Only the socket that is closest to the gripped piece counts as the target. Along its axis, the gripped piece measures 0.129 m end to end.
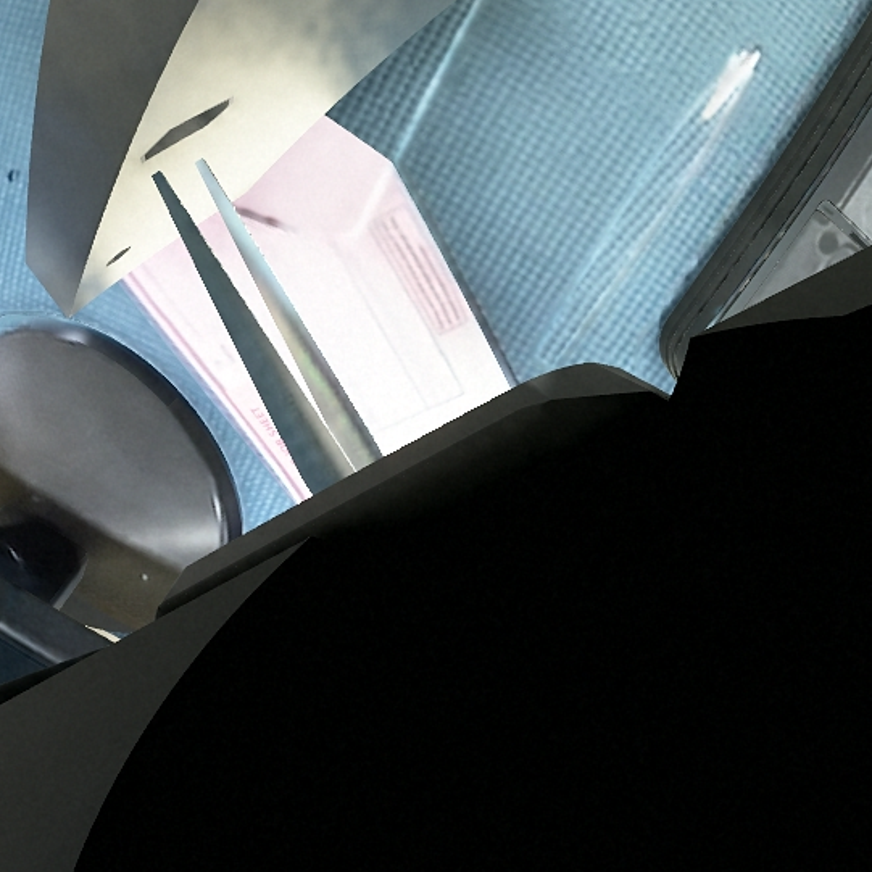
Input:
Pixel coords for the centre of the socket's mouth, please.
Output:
[187, 128]
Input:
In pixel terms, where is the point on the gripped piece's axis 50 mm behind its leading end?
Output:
[337, 443]
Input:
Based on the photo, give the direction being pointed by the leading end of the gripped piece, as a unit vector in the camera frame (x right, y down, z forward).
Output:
[-0.49, -0.85, -0.17]
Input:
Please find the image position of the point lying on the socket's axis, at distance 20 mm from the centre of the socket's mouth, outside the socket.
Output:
[260, 226]
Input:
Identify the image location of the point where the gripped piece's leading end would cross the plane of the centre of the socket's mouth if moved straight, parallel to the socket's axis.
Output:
[162, 146]
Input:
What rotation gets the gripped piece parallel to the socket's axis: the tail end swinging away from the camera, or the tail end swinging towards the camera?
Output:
away
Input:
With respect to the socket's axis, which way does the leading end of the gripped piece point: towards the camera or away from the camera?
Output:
away
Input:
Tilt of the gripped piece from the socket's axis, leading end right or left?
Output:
right
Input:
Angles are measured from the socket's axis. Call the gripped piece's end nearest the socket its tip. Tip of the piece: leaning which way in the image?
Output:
Right
